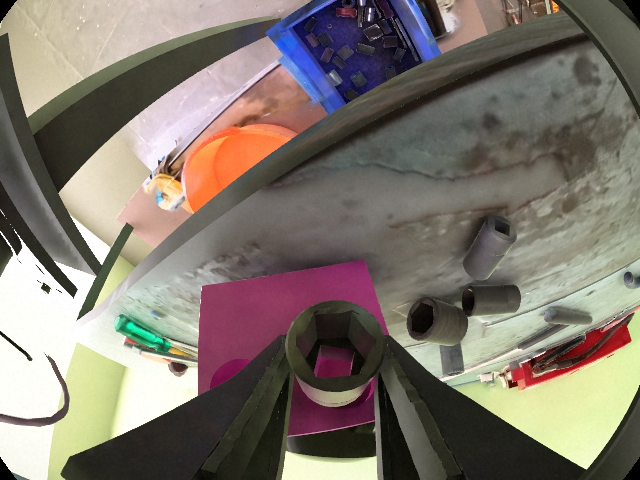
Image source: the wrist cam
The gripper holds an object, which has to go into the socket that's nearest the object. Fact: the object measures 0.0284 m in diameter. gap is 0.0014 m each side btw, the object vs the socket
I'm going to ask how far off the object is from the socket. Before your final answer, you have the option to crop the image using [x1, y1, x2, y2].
[240, 300, 410, 470]
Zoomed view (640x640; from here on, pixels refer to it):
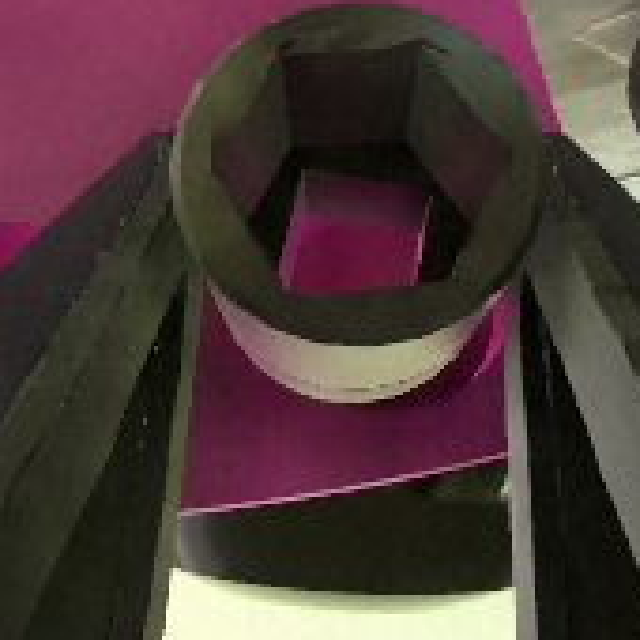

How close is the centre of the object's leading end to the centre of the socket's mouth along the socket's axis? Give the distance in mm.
Hard to tell from nearly end-on: about 9 to 23 mm. A look from the side would help.

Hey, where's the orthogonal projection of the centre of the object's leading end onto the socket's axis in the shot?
[391, 263]

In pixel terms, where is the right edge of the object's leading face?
[483, 271]

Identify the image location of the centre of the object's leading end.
[352, 276]

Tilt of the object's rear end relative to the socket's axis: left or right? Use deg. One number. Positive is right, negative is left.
1

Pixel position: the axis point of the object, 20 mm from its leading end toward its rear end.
[355, 226]

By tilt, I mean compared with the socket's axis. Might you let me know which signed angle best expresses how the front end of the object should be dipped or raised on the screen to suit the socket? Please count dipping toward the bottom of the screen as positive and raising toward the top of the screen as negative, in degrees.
-2°

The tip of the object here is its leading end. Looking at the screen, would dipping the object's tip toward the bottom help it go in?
No

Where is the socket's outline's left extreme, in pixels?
[256, 287]

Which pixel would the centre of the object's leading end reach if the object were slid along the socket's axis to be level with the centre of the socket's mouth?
[352, 297]

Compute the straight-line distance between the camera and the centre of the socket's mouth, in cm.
12.5 cm

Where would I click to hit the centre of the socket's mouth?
[387, 285]

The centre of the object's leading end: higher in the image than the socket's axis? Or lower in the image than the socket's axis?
lower

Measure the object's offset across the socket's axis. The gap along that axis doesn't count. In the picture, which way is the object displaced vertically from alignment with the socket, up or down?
Down

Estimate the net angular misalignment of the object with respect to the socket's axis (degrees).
2
